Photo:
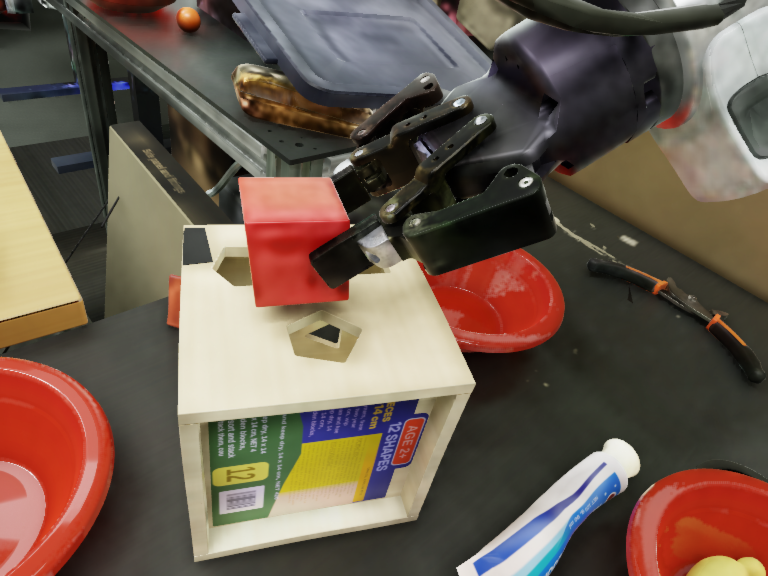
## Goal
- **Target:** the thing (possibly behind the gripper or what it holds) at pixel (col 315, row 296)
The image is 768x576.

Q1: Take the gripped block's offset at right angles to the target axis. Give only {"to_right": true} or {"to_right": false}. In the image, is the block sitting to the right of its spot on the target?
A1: {"to_right": false}
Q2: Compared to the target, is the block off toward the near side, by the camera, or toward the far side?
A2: Toward the near side, 2.5 mm.
